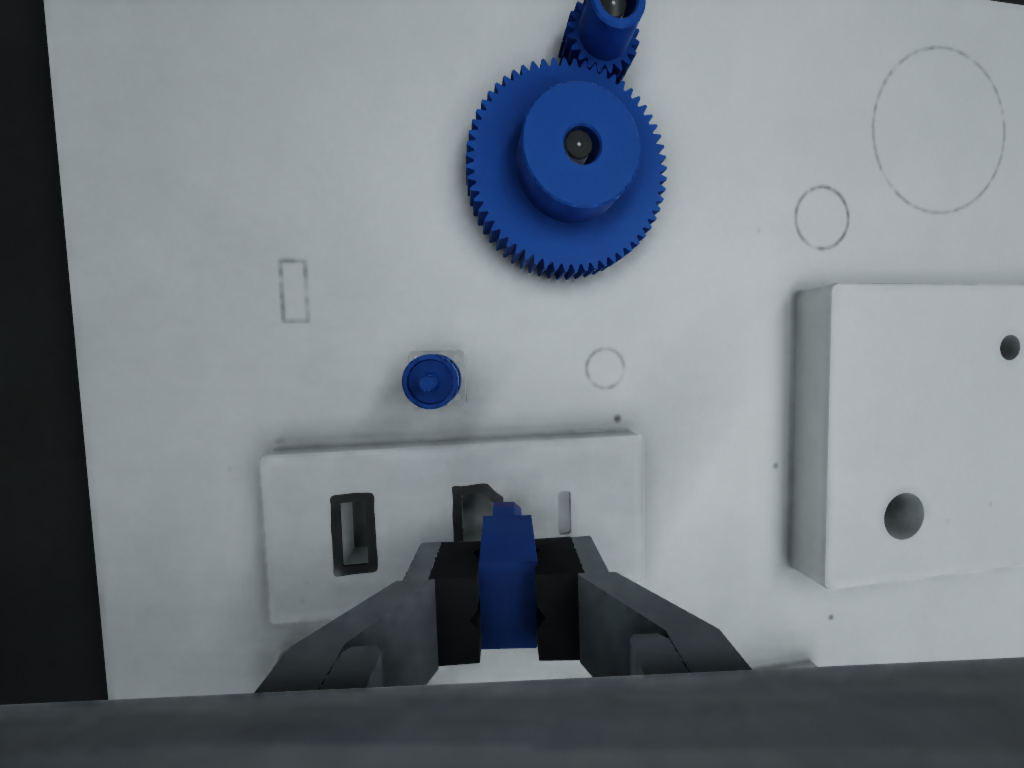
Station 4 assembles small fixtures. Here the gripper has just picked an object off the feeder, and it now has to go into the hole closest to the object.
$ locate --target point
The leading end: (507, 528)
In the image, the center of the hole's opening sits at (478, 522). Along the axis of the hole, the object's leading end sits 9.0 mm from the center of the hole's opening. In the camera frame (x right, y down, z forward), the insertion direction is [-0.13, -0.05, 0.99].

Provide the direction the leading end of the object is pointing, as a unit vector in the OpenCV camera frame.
[-0.02, -0.19, 0.98]
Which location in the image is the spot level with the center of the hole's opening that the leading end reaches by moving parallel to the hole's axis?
(503, 514)
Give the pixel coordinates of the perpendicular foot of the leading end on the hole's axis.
(479, 536)
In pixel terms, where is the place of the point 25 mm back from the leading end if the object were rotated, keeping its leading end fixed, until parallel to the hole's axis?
(520, 583)
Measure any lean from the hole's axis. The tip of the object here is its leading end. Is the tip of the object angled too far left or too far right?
Too far right
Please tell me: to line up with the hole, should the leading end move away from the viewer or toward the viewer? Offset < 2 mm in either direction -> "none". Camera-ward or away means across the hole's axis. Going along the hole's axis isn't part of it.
none
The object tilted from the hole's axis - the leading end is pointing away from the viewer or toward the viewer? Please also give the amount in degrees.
Toward, 7°
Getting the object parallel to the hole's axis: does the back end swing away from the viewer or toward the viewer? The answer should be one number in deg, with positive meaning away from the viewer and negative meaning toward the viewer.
-7
